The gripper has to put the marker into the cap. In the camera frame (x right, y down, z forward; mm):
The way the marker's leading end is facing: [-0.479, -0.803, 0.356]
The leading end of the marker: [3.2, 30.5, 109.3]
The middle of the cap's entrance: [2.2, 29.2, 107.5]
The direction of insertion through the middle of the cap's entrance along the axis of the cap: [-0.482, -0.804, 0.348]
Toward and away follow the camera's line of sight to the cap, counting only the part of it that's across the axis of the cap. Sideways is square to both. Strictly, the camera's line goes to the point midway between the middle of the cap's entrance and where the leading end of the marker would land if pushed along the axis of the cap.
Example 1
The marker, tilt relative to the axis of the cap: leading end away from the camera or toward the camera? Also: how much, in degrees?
0°
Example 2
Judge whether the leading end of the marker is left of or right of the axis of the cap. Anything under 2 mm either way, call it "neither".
neither
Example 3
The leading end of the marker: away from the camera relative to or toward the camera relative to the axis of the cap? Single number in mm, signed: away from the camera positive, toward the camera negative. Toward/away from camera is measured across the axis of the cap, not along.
+2
